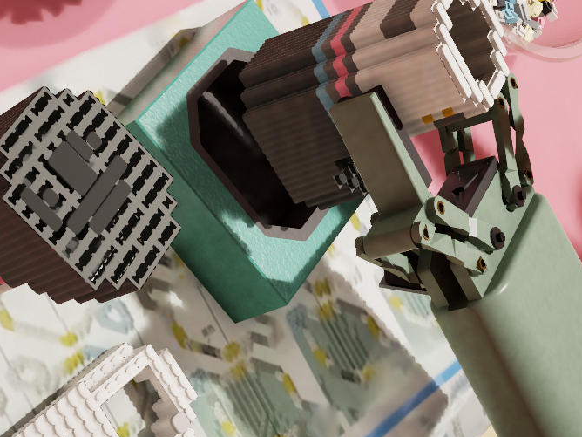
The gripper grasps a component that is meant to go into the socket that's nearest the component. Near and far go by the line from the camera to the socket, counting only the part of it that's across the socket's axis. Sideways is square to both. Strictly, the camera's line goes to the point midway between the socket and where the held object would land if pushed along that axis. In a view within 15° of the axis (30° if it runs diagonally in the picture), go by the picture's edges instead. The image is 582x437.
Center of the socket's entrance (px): [267, 144]
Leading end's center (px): [294, 125]
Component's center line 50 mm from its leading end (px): [382, 95]
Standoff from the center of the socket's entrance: 18.9 mm
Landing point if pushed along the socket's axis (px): [268, 137]
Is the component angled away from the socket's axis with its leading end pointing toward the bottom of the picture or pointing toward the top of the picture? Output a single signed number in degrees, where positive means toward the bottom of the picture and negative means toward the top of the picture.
-6
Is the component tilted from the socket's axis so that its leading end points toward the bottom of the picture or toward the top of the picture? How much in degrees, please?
Up, 6 deg
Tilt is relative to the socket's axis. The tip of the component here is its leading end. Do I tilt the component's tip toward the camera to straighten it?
No.
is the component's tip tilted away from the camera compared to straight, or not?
no
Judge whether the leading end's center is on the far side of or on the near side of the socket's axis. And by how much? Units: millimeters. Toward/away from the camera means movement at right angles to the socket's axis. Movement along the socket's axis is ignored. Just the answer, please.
Far side, 2.5 mm
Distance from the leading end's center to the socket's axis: 3.6 mm
